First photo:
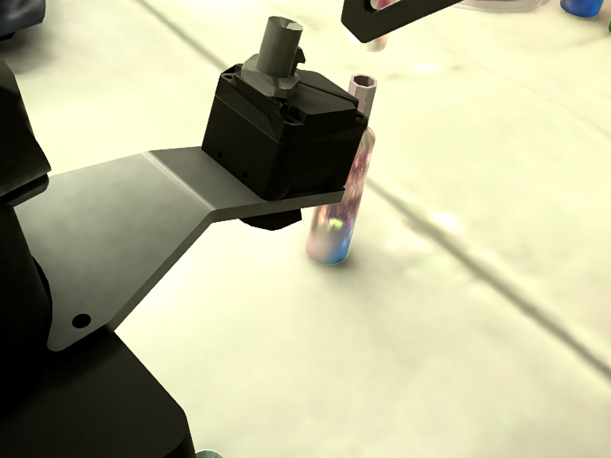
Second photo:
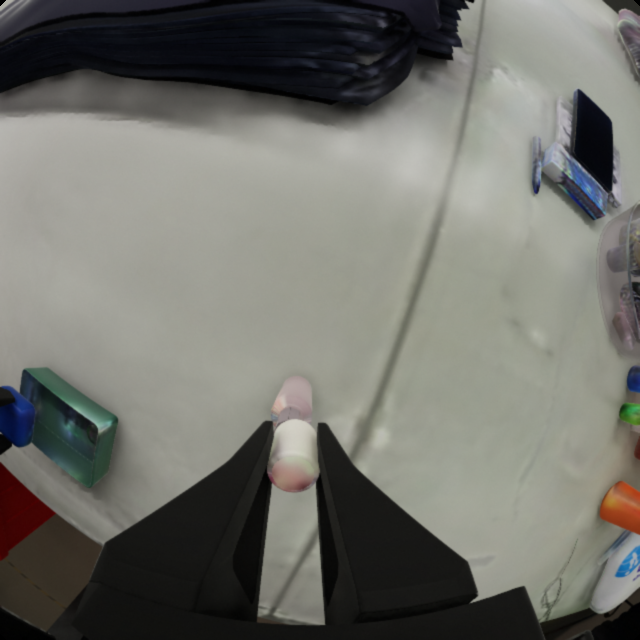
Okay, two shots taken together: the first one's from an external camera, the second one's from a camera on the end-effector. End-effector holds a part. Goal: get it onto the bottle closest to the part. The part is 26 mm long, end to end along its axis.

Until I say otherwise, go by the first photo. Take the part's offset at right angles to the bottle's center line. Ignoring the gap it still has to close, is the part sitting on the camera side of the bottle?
No

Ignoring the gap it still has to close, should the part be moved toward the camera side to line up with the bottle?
Yes

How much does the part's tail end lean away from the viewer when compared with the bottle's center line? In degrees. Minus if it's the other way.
-2.2

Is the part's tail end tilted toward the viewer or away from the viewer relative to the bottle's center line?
Toward

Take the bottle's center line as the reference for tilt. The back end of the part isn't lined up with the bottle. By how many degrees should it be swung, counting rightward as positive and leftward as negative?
-7.2°

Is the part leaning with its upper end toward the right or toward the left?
Its upper end is leaning toward the right.
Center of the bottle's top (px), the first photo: [363, 80]
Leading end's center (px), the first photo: [367, 42]
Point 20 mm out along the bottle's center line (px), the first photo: [373, 40]
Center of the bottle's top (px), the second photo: [287, 433]
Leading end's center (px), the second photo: [295, 437]
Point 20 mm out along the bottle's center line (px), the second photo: [284, 450]
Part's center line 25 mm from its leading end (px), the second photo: [293, 472]
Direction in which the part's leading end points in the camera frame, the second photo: [-0.04, -0.10, 0.99]
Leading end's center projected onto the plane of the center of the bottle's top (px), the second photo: [297, 425]
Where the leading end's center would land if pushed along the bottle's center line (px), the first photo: [360, 74]
